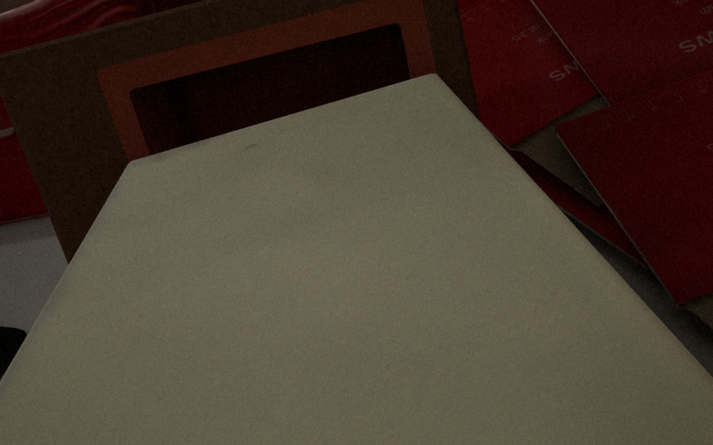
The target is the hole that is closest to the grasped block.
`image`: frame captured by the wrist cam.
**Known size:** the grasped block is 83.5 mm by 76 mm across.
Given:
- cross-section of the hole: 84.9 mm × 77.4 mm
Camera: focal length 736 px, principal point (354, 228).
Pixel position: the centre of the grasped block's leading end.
(329, 266)
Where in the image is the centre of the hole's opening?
(301, 201)
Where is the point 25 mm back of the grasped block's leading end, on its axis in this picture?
(336, 316)
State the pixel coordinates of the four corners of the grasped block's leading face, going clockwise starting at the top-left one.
(126, 160), (436, 70), (501, 356), (241, 429)
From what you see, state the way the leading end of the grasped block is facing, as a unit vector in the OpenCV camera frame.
[-0.09, -0.40, 0.91]
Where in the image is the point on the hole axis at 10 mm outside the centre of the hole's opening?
(298, 212)
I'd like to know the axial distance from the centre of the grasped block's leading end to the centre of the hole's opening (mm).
28
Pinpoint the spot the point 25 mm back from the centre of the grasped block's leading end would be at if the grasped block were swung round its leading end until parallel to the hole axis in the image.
(322, 308)
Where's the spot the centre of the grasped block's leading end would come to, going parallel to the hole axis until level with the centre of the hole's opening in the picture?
(335, 230)
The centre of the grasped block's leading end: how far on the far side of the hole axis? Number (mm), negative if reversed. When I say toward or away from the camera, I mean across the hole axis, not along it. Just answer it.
+6
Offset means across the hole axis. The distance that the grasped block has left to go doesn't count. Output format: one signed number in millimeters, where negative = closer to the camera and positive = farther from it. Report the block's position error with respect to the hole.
6
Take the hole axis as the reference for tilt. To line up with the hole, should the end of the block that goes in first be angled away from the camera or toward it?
away
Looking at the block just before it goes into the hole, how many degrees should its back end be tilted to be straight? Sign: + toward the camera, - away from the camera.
+2.7°
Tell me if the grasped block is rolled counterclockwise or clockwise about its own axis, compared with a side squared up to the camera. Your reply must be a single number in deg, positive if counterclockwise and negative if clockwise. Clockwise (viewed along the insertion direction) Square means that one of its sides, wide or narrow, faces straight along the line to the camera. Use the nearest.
+9.3
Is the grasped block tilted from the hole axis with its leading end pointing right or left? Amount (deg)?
7.9° left
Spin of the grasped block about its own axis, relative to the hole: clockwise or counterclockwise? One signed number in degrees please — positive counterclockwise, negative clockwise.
+1.6
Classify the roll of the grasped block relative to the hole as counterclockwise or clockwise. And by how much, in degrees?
1.6° counterclockwise
